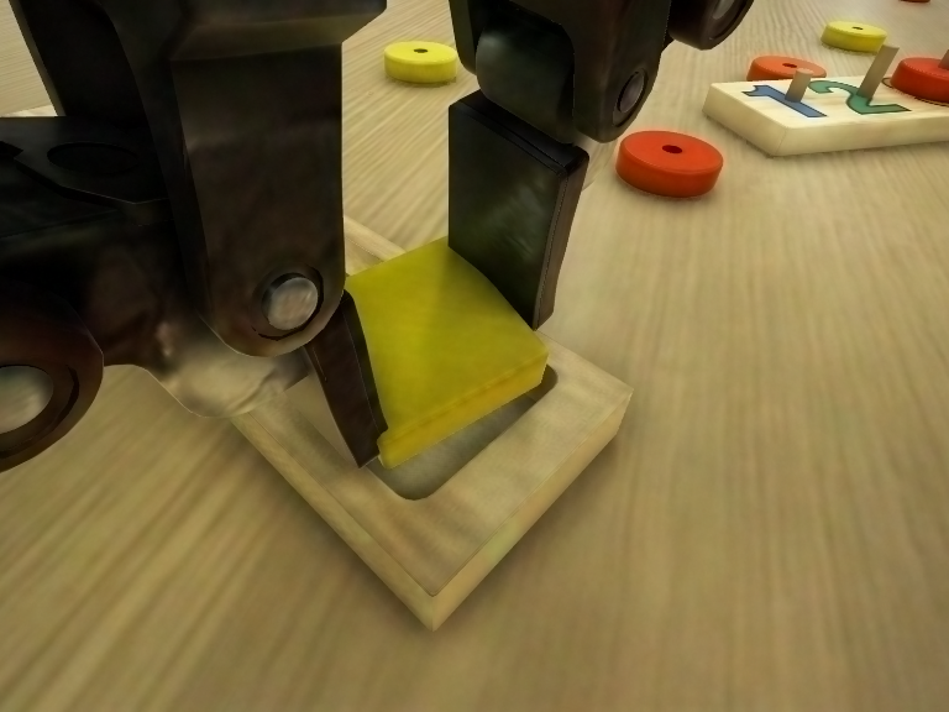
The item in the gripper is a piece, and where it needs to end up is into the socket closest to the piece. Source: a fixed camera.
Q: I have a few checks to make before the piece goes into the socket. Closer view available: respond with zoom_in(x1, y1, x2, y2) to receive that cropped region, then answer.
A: zoom_in(150, 200, 610, 660)
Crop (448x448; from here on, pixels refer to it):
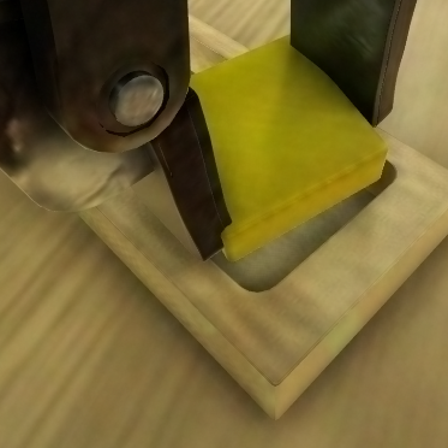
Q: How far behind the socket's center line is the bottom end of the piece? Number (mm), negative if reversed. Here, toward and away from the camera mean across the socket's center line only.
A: -0.2
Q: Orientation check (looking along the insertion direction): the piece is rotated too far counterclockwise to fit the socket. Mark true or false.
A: False
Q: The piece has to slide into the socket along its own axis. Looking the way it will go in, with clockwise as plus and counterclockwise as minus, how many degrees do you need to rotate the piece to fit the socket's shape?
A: -14°
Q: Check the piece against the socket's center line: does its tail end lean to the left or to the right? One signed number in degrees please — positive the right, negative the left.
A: -2
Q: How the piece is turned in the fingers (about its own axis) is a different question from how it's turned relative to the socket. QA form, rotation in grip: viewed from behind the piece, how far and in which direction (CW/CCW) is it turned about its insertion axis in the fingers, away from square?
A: 11° CW
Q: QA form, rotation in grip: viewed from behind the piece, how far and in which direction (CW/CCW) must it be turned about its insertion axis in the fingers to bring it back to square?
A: 11° CCW
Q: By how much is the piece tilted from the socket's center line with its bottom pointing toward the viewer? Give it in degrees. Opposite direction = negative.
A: -12
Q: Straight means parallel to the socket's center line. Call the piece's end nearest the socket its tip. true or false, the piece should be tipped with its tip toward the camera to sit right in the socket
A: true
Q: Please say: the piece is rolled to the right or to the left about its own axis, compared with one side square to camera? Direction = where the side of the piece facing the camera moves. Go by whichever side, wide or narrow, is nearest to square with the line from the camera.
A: right
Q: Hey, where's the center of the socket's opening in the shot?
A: (263,171)
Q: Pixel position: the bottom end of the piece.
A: (265,155)
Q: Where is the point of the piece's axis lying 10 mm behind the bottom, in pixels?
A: (262,123)
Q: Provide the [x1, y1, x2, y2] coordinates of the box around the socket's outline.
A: [116, 84, 404, 302]
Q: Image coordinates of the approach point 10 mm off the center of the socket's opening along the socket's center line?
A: (262,133)
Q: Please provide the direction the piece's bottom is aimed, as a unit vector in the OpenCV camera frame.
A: [-0.04, 0.55, 0.83]
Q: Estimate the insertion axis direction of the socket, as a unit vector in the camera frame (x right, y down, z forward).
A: [-0.05, 0.71, 0.70]
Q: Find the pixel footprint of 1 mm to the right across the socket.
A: 5.2
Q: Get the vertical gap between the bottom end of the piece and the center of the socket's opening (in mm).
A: 4.7 mm
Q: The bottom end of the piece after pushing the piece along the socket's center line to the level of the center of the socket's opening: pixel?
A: (265,172)
